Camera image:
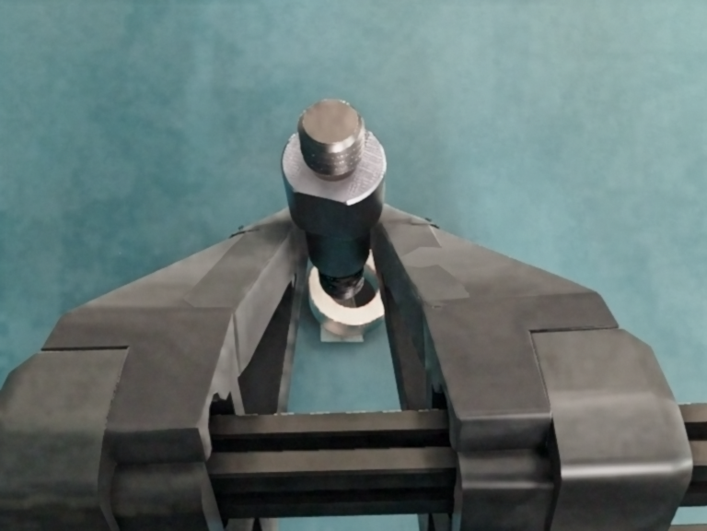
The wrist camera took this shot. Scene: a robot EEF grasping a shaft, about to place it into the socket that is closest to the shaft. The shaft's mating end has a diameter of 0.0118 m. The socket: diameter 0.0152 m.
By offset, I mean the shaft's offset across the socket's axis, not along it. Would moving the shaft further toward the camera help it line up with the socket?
No
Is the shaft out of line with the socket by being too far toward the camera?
Yes
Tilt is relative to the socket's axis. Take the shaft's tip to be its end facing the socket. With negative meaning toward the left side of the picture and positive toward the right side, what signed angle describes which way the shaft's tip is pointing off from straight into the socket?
+4°
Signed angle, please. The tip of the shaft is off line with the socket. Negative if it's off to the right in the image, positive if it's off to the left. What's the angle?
-4°
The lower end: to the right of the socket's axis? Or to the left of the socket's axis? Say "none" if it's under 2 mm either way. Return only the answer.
Left
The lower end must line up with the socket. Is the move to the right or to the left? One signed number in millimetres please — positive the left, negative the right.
-2.9
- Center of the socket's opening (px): (352, 283)
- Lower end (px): (341, 281)
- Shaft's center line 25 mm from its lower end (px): (338, 236)
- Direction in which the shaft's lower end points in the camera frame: [0.01, 0.44, 0.90]
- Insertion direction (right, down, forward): [-0.06, 0.43, 0.90]
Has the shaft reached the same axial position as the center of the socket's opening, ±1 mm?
No
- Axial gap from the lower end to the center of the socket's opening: 16.1 mm
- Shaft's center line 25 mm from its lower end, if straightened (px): (346, 236)
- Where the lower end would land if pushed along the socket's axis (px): (339, 305)
